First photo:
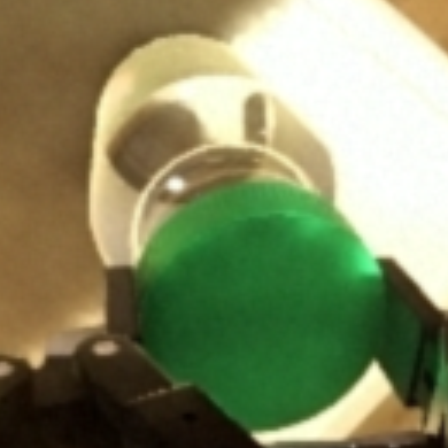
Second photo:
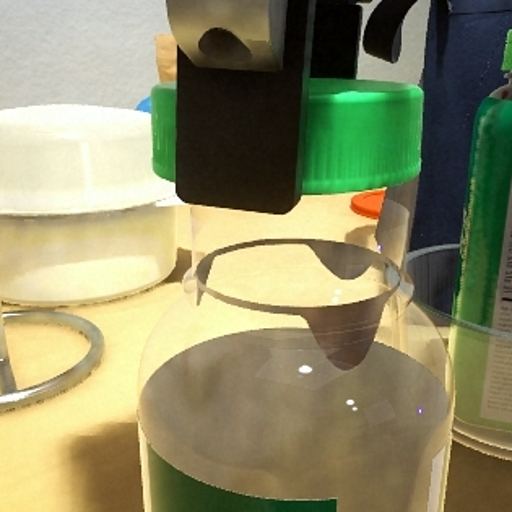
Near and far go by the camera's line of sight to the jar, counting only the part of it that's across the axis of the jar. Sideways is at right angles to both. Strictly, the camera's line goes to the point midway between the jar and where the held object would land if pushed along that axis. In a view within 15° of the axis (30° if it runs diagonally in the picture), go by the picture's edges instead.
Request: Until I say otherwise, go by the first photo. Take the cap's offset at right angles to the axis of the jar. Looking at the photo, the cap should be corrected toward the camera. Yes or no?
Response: Yes
